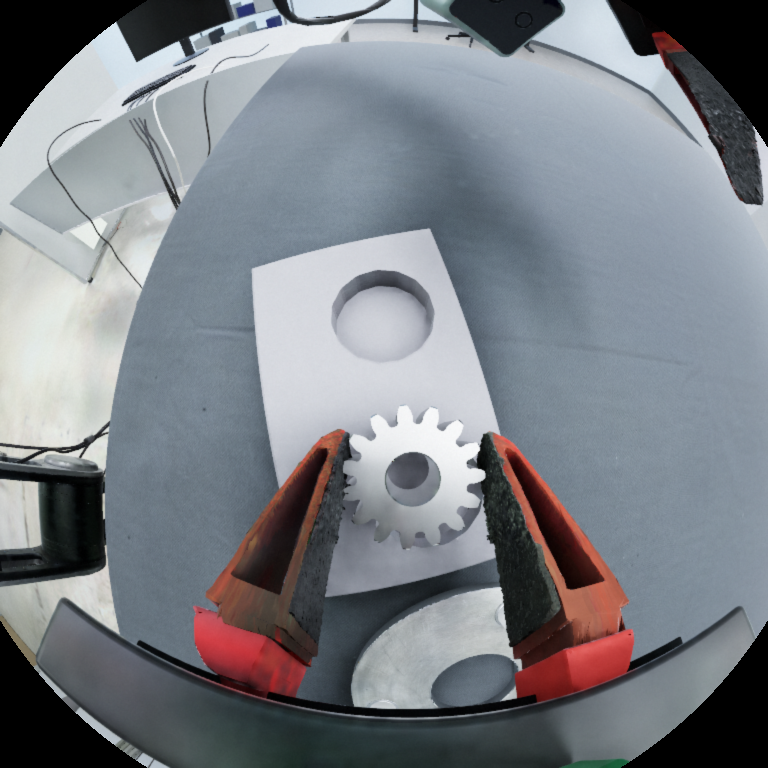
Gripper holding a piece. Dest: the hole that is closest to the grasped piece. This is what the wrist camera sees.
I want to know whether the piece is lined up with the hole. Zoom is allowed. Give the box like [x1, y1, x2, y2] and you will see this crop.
[260, 330, 540, 610]
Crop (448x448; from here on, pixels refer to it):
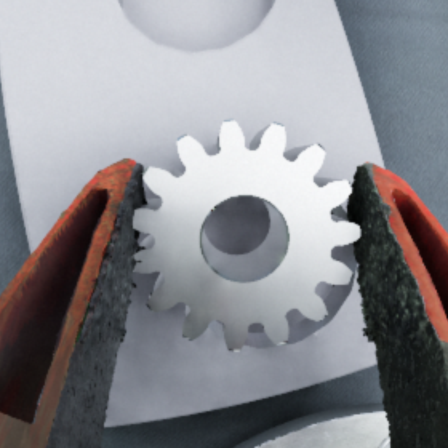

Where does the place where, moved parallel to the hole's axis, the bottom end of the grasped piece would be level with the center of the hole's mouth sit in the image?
(233, 220)

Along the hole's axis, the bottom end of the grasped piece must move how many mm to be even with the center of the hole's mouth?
Can't tell exactly from nearly end-on: roughly 3 to 17 mm. A look from the side would settle it.

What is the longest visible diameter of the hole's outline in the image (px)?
183

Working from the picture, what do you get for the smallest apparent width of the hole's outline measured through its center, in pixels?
176

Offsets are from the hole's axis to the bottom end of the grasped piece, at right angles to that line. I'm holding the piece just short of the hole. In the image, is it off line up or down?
up

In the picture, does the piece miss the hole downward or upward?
It misses upward in the picture.

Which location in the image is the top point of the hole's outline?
(268, 168)

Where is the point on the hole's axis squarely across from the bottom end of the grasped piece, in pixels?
(275, 266)

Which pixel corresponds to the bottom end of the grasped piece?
(236, 222)

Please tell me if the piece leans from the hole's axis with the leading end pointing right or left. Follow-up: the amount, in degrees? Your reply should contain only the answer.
0°

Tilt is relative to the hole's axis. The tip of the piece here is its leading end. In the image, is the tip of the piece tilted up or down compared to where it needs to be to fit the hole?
up

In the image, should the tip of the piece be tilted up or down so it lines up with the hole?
down

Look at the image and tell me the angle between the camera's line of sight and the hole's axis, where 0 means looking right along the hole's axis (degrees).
10
